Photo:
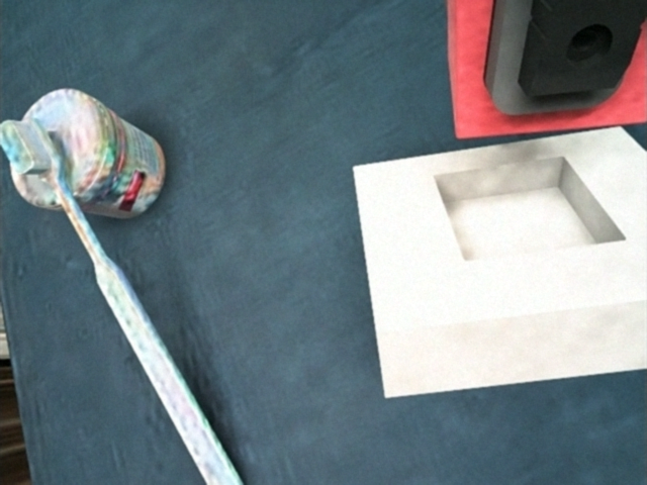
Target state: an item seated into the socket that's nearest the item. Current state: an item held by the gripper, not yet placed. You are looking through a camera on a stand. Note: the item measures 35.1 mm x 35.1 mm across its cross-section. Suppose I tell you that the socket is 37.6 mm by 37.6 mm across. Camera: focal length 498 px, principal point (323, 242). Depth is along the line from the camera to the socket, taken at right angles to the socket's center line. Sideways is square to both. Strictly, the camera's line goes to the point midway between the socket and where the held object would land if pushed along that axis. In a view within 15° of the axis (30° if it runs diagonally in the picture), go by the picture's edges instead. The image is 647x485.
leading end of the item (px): (533, 87)
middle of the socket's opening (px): (518, 203)
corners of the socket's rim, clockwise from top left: (433, 175), (563, 156), (627, 239), (464, 261)
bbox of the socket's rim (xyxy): [433, 156, 627, 261]
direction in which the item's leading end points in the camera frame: [0.19, 0.70, 0.69]
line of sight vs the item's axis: 61°
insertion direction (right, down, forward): [0.15, 0.75, 0.65]
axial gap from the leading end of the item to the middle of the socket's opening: 32.4 mm
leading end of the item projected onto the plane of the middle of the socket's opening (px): (519, 204)

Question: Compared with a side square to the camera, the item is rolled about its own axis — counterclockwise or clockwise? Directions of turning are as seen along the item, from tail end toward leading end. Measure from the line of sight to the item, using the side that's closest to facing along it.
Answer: counterclockwise

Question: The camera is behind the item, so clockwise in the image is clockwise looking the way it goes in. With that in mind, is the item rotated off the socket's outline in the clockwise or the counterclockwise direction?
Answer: It's rotated off in the clockwise direction.

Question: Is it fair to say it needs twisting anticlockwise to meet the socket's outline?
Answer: Yes

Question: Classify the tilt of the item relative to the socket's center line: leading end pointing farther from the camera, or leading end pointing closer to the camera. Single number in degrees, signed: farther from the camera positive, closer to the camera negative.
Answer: +4

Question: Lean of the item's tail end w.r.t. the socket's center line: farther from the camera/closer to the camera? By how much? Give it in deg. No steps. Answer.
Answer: closer, 4°
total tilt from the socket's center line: 4°
